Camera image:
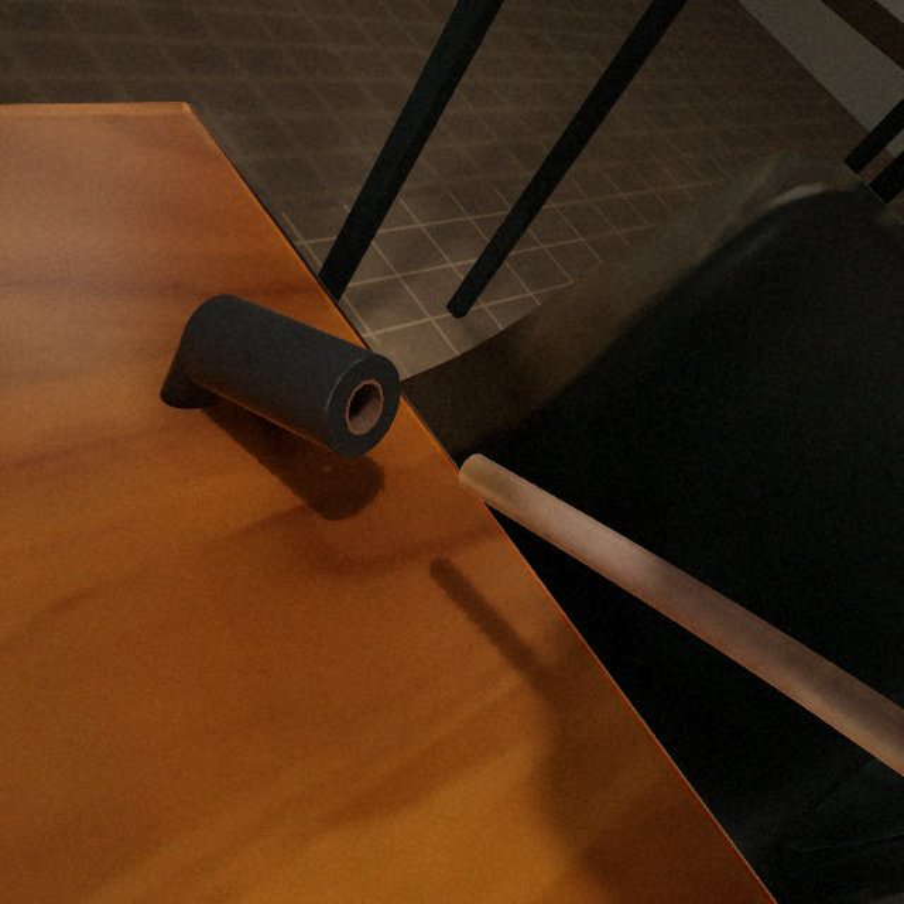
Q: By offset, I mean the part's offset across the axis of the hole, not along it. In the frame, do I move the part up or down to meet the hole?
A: up
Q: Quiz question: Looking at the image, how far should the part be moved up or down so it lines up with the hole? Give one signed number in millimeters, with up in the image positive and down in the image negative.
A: +3 mm
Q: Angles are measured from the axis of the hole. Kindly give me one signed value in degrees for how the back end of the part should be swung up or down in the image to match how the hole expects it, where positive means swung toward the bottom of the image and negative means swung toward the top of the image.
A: -3.6°
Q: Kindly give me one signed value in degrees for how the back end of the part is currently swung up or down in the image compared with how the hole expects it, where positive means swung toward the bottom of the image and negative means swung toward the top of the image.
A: +3.6°
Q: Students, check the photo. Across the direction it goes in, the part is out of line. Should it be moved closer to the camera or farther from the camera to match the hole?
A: Closer
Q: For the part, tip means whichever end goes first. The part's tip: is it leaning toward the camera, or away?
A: away
